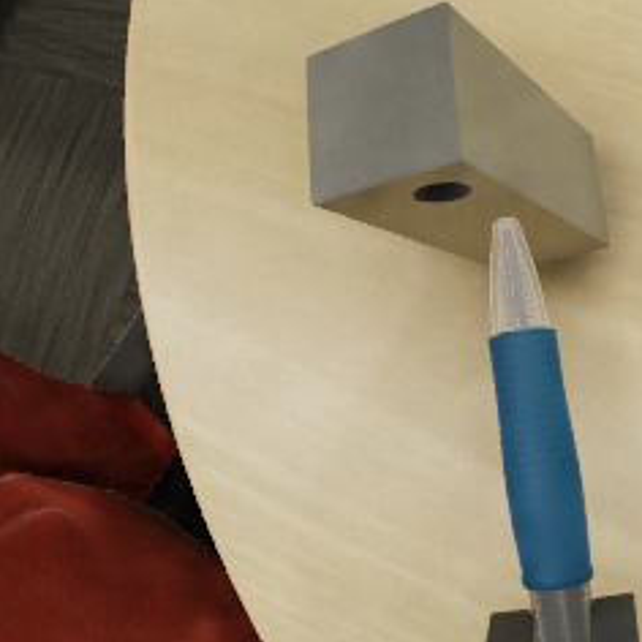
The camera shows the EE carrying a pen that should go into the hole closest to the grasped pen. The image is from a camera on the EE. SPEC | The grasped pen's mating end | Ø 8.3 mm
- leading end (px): (505, 220)
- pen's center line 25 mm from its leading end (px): (529, 375)
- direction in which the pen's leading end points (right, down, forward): [-0.15, -0.96, 0.23]
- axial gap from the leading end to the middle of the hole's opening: 4.8 mm
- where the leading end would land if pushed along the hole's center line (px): (501, 192)

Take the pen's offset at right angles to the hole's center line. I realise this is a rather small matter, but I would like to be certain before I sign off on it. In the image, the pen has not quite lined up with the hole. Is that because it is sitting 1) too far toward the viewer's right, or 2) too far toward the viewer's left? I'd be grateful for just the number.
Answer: 1

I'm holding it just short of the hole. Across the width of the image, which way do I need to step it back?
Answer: To the left.

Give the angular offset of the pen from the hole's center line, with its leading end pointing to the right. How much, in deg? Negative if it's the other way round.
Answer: -1.7

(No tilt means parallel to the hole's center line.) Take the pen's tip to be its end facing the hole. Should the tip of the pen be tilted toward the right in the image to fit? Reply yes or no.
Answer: yes

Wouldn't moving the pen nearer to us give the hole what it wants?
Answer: Yes

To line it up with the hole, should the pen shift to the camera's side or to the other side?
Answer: the camera's side
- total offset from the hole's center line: 9.9 mm
